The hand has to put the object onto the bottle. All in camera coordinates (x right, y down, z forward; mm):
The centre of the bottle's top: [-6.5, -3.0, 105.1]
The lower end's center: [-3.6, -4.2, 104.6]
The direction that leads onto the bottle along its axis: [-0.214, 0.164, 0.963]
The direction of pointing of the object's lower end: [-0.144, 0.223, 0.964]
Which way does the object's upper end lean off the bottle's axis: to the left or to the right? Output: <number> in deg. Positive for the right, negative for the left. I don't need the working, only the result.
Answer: -4

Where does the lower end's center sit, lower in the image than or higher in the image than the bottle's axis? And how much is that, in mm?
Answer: 1.1 mm higher

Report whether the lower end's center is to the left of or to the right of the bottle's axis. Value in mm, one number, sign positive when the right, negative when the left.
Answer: 2.7

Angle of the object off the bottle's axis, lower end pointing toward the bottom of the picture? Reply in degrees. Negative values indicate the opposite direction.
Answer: 3
